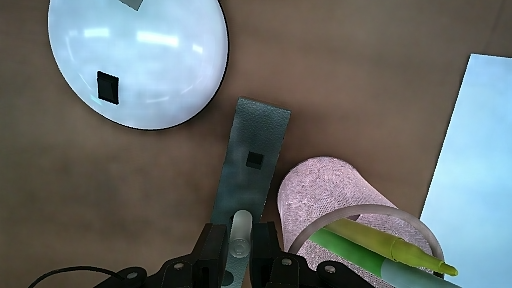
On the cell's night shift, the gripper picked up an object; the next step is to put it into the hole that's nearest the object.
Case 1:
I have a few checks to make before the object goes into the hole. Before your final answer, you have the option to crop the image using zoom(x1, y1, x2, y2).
zoom(200, 160, 300, 260)
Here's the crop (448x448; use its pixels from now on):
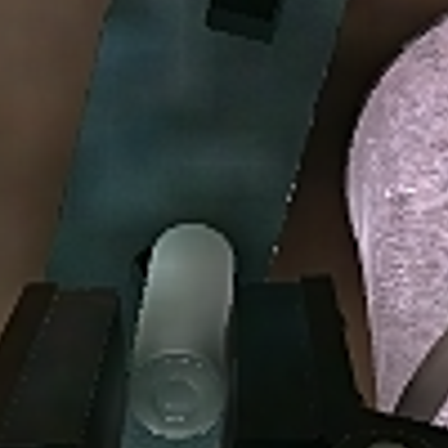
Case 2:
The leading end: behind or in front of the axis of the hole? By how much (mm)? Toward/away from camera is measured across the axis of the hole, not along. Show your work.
Leading end at (192, 260), hole at (172, 284)
Gap along the axis ≈ 2.6 mm
Pushed straight in, it lands at (193, 252)
Its miss has a component of 34.5 px toward the viewer
Scale that way ≈ 4.77 px/mm
Offset = 34.5 / 4.77 = 7.2 mm
So: In front, 7.2 mm
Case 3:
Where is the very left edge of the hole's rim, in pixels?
(125, 277)
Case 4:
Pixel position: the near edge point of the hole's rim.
(178, 242)
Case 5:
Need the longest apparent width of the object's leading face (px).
83 px
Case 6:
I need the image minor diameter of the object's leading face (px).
74 px
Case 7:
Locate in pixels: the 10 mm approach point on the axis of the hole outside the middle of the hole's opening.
(166, 315)
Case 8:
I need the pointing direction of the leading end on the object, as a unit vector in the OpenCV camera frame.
[0.01, -0.22, 0.97]
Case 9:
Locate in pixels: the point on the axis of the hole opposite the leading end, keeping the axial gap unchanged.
(170, 292)
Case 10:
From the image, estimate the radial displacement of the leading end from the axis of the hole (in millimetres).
7.9 mm
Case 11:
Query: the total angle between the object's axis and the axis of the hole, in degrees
1 deg
